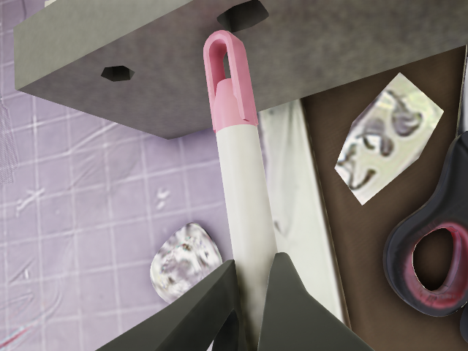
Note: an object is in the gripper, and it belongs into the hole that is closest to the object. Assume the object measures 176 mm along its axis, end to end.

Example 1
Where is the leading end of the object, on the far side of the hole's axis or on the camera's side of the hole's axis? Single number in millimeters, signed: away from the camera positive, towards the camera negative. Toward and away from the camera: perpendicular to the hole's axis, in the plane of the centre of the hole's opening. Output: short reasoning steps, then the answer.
Leading end at (221, 35), hole at (243, 17)
Gap along the axis ≈ 3.2 mm
Pushed straight in, it lands at (220, 26)
Its miss has a component of 5.5 px away from the camera
Scale that way ≈ 1.89 px/mm
Offset = 5.5 / 1.89 = 2.9 mm
So: 2.9
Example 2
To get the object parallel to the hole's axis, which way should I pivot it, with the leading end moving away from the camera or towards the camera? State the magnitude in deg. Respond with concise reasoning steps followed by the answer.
Leading end at (221, 35)
50 mm back along its center line: (245, 185)
If it were straight, that would be at (244, 185)
The difference has a component of 0.2 px away from the camera
At about 0.58 px/mm, that's 0.2 / 0.58 = 0.3 mm
Its rear end leans asin(0.3 / 50) = 0° that way
So: 0 degrees
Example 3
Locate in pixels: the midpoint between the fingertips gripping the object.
(260, 274)
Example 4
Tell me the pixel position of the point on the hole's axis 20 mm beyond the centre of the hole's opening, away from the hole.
(252, 74)
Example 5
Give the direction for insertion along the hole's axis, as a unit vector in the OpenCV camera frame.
[-0.14, -0.97, 0.20]
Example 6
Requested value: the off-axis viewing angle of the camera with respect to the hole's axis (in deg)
55
